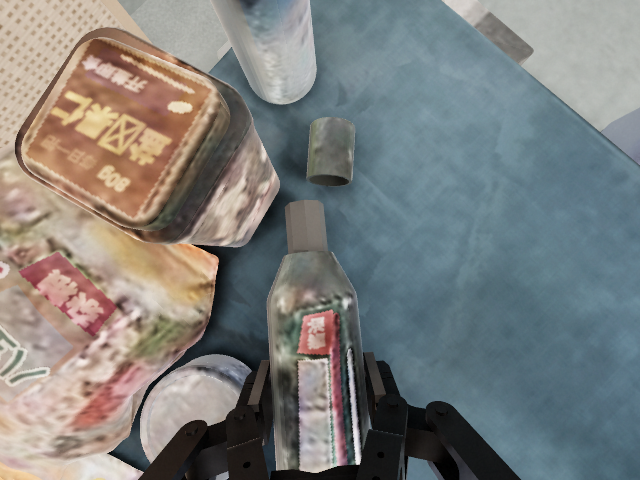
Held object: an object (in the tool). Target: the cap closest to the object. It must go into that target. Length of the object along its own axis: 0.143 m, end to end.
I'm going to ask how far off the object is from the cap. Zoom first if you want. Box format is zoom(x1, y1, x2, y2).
zoom(210, 100, 430, 320)
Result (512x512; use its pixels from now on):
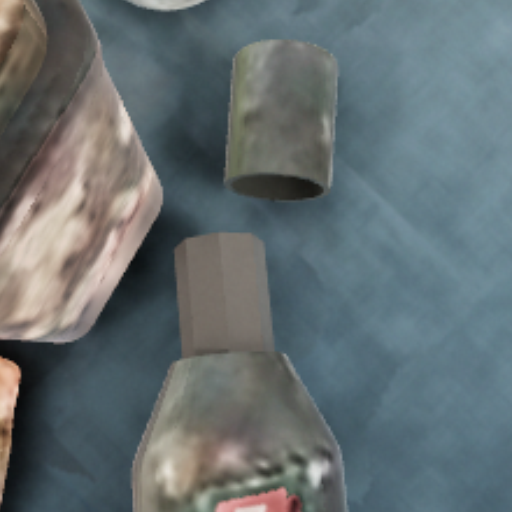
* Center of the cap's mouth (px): (277, 188)
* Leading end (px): (219, 245)
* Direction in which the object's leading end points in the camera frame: [-0.09, -0.98, 0.16]
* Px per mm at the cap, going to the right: 3.9
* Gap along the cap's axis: 16 mm
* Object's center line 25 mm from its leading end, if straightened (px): (211, 344)
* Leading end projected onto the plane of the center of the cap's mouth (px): (223, 180)
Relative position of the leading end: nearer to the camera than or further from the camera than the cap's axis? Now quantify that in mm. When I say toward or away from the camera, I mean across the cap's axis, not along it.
Unclear from this view: somewhere between 11 mm nearer and 1 mm nearer. A closer look or another angle would help.
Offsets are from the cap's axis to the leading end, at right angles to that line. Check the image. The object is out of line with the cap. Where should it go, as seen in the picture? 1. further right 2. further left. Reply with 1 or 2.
1
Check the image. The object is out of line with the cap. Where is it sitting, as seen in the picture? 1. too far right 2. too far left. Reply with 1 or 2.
2
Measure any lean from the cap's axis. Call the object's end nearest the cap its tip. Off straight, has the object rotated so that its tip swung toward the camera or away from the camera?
Away from the camera
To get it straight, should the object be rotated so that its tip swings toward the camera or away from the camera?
Toward the camera
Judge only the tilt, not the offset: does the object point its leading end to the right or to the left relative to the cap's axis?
Left
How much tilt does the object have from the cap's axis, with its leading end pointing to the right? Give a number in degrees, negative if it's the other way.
-8.7
